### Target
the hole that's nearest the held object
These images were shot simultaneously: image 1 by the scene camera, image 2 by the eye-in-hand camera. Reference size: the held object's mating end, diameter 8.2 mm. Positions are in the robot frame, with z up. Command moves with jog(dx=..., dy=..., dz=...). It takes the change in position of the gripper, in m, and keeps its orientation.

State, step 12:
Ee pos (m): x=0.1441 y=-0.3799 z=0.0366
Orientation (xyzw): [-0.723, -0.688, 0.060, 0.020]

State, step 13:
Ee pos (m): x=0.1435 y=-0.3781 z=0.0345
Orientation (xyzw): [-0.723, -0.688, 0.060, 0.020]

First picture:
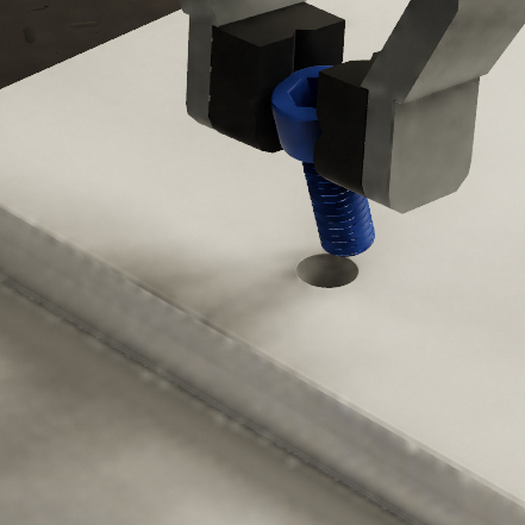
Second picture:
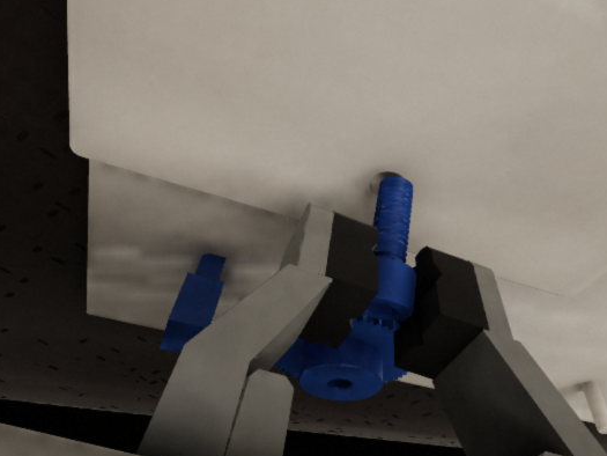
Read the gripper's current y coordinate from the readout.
-0.3781 m
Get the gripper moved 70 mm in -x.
jog(dx=-0.0700, dy=0.0000, dz=0.0000)
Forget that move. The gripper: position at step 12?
x=0.1441 y=-0.3799 z=0.0366
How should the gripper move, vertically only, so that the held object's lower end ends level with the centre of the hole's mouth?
jog(dx=0.0000, dy=0.0000, dz=-0.0037)
